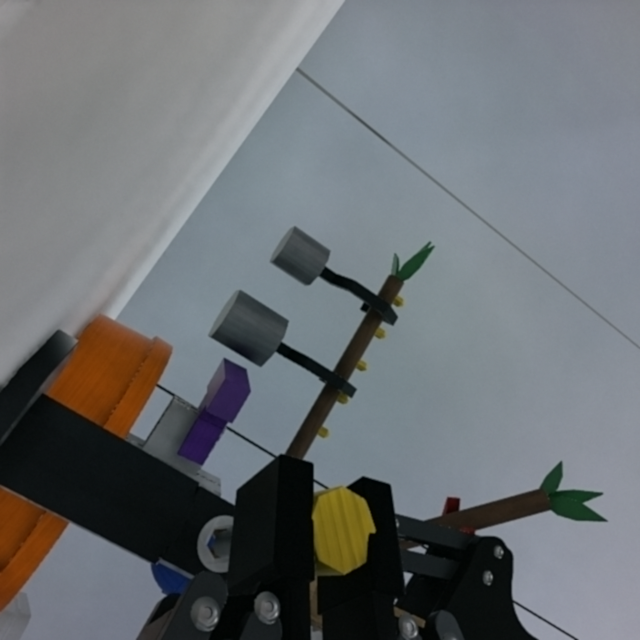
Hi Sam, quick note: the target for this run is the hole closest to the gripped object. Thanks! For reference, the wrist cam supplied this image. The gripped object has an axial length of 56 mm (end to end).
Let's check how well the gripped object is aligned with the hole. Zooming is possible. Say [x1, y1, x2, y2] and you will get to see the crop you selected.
[170, 500, 270, 600]
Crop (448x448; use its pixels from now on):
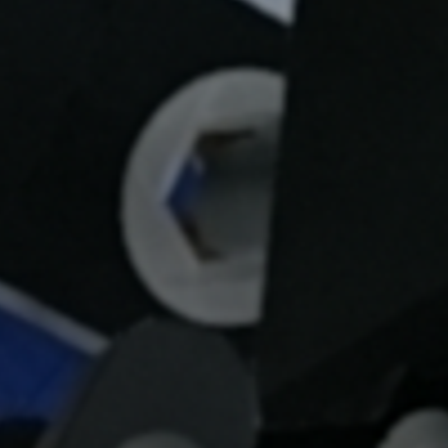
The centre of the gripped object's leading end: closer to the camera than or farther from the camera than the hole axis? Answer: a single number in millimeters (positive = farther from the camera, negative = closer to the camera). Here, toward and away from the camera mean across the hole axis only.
-3.2
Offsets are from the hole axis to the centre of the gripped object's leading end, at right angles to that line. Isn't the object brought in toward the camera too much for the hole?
Yes
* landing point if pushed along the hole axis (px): (186, 199)
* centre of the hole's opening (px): (238, 195)
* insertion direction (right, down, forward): [-0.49, 0.29, 0.82]
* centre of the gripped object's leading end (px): (214, 203)
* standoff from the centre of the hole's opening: 4.9 mm
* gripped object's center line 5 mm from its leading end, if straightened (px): (244, 207)
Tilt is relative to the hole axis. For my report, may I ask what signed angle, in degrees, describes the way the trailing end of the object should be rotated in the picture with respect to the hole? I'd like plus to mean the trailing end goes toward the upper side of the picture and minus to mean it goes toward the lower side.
-5°
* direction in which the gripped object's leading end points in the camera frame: [-0.54, 0.36, 0.76]
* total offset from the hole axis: 3.2 mm
